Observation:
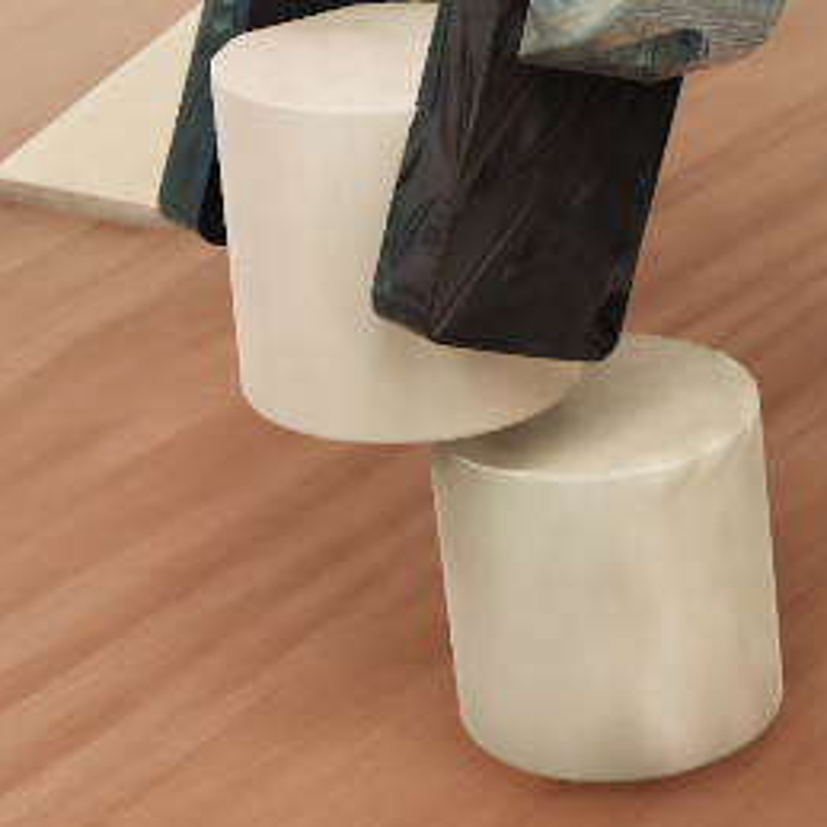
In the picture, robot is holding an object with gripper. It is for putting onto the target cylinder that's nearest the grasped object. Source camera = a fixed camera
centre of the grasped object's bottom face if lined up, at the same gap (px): [588, 365]
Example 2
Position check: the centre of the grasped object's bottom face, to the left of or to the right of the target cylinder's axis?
left
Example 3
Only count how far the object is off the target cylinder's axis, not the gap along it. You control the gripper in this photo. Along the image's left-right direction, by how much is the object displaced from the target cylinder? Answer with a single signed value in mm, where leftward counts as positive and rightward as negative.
+15.2 mm
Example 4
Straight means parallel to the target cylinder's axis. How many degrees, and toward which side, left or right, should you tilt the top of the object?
1.9 degrees, left
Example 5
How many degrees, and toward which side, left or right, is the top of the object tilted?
1.9 degrees, right
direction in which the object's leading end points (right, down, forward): [0.04, 0.93, 0.36]
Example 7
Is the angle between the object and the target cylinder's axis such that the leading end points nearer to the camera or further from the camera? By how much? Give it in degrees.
nearer, 1.8 deg
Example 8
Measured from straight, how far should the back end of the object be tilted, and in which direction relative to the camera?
1.8°, toward the camera
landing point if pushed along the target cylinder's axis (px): [415, 411]
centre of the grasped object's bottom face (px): [411, 378]
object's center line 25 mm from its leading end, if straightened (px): [383, 105]
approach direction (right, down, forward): [0.07, 0.92, 0.39]
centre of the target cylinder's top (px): [591, 399]
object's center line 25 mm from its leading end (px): [393, 101]
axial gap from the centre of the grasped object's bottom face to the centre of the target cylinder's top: 3.2 mm
